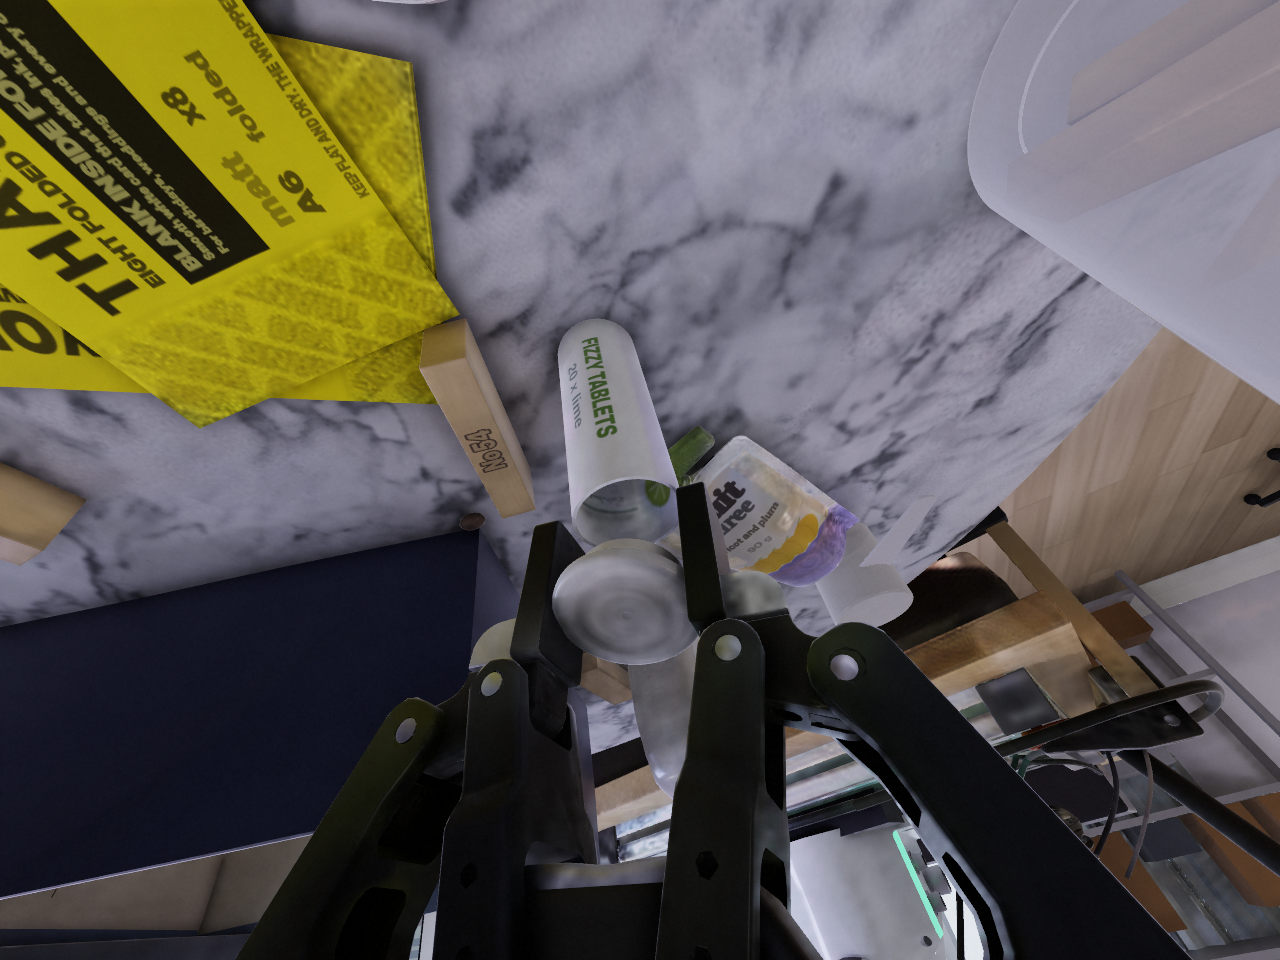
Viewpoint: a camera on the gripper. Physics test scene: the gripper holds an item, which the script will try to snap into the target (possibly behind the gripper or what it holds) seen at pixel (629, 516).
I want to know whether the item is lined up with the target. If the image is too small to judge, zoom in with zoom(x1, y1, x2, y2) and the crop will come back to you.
zoom(480, 420, 740, 680)
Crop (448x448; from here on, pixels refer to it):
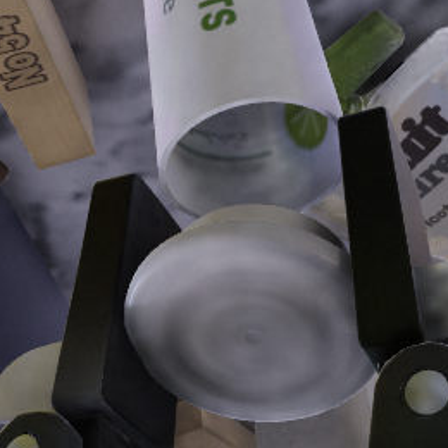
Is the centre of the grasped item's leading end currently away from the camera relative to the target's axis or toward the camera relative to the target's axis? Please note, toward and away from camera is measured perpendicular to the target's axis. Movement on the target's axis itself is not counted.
away
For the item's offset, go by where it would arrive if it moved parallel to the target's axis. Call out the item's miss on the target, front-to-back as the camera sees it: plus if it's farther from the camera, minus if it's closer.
+5.4 mm
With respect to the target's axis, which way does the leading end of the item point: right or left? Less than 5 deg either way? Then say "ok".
right
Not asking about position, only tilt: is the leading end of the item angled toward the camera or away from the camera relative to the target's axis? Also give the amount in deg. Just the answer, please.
away, 16.3 deg
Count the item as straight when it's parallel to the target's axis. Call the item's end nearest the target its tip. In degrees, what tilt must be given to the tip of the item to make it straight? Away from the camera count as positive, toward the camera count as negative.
-16.3°
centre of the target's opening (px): (257, 166)
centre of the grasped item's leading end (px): (261, 280)
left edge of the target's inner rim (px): (166, 184)
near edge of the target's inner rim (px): (245, 103)
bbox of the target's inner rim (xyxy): [165, 101, 345, 222]
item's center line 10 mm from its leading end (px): (254, 332)
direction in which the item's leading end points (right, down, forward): [0.09, -0.51, 0.85]
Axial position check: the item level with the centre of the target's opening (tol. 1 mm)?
no
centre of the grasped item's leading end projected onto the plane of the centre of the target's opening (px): (245, 191)
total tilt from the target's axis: 20.7 deg
